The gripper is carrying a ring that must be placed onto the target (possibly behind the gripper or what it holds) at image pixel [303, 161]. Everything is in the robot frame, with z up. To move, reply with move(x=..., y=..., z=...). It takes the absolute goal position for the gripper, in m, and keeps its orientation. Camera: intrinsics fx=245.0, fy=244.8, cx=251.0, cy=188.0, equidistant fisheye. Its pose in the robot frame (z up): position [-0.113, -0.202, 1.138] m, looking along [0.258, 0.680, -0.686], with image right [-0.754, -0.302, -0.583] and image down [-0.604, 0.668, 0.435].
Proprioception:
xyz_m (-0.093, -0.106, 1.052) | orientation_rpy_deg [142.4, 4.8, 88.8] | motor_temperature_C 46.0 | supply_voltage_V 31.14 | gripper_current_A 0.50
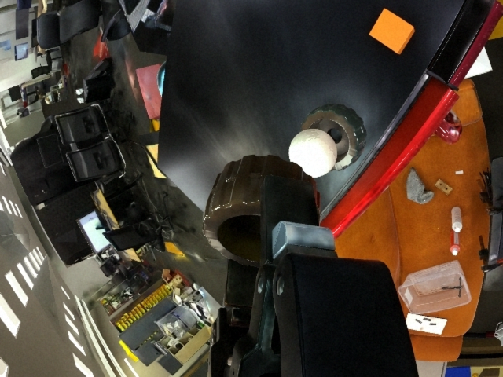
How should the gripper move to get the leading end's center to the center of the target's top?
move(x=-0.092, y=-0.111, z=1.005)
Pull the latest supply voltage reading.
31.14 V
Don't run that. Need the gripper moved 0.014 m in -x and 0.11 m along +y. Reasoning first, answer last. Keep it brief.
Now at (-0.093, -0.106, 1.052)
Move by (-0.014, 0.110, 0.000)
x: -0.093 - 0.014 = -0.107
y: -0.106 + 0.110 = 0.004
z: 1.052 + 0.000 = 1.052
Answer: move(x=-0.107, y=0.004, z=1.052)
